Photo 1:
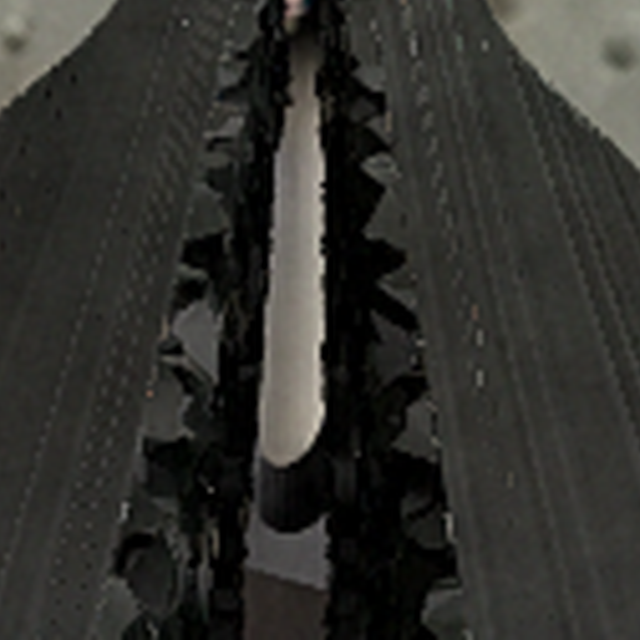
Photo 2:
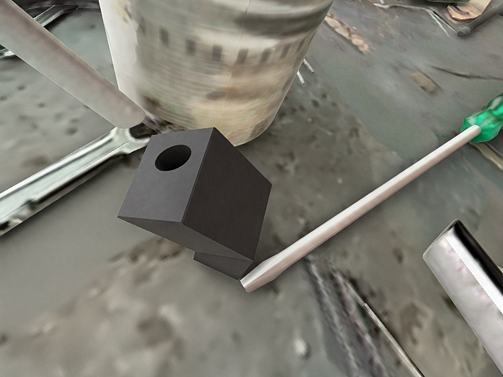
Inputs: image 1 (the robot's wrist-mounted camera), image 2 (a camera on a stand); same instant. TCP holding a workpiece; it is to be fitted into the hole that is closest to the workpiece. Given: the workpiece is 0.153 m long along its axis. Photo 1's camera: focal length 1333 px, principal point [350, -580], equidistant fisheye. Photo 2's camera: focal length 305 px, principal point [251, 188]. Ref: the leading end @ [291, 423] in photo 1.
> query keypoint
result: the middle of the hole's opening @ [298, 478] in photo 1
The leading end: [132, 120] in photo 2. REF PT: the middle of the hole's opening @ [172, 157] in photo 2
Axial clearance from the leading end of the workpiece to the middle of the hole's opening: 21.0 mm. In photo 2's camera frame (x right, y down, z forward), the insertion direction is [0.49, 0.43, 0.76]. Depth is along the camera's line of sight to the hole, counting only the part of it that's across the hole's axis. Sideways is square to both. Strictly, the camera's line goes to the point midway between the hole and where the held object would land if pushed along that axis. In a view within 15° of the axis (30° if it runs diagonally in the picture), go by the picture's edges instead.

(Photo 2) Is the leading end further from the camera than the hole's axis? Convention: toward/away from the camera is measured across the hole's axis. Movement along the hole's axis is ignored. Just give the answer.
no
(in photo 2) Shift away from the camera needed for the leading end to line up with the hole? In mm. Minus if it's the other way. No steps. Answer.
2.9
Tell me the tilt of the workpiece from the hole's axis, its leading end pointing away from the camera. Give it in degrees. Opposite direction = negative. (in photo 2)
-1
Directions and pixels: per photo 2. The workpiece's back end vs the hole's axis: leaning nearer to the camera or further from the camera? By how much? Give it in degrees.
further, 1 degree
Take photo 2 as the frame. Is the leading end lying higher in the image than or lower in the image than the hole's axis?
higher
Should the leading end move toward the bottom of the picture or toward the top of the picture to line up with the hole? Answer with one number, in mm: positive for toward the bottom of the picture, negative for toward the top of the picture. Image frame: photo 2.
1.8
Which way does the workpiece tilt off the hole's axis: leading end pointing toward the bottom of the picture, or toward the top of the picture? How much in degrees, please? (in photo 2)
0 degrees
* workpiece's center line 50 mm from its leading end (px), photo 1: [301, 149]
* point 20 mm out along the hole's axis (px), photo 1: [299, 404]
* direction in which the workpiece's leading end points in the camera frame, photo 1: [-0.04, 0.96, 0.29]
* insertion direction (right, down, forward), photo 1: [-0.03, 0.96, 0.29]
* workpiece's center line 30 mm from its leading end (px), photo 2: [25, 38]
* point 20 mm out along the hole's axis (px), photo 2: [127, 124]
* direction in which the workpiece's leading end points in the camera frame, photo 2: [0.49, 0.44, 0.75]
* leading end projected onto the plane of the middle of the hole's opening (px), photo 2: [179, 156]
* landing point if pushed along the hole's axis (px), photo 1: [291, 499]
